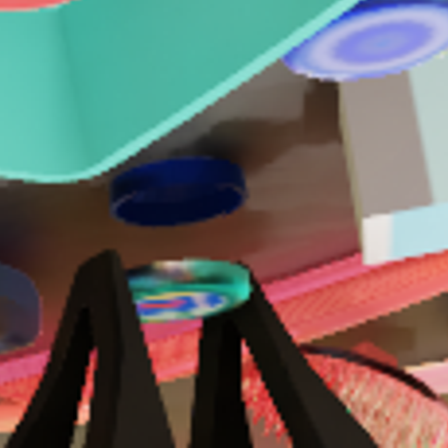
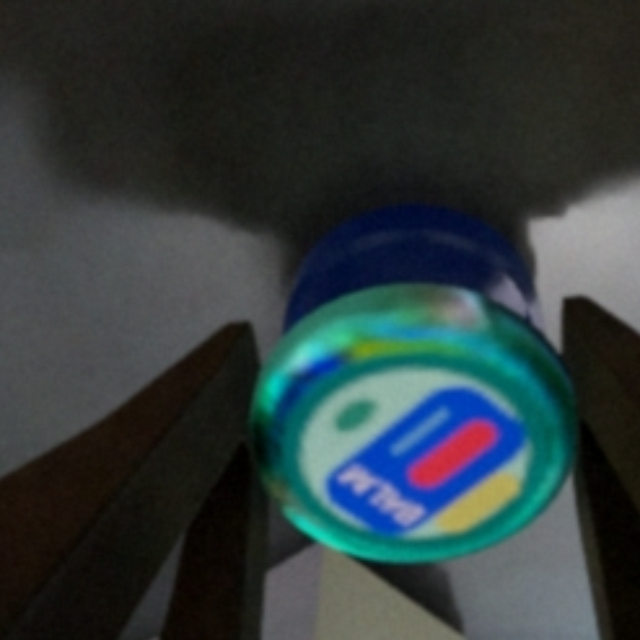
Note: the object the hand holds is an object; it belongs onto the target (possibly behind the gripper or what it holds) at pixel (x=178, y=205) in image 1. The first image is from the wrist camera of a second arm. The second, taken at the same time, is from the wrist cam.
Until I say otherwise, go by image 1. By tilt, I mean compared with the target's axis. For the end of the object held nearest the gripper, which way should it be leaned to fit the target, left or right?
right
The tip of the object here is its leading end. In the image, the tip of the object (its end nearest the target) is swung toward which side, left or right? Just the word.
right
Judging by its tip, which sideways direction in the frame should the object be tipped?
Left
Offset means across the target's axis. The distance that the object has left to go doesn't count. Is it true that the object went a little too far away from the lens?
Yes
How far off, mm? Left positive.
2.9 mm
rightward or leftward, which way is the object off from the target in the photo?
leftward
